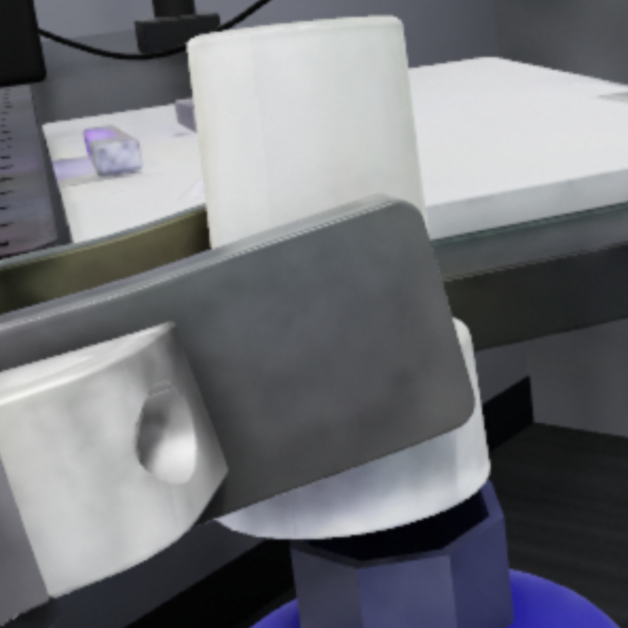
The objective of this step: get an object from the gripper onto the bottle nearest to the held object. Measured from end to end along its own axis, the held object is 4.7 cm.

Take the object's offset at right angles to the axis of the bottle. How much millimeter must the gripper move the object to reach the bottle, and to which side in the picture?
4.1 mm to the right
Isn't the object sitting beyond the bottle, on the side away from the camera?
No
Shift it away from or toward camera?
Away
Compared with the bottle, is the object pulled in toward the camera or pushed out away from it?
Pulled in
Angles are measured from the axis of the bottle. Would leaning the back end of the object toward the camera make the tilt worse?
No
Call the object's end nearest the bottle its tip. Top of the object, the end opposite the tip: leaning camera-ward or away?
Away
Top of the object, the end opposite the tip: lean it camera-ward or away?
Camera-ward
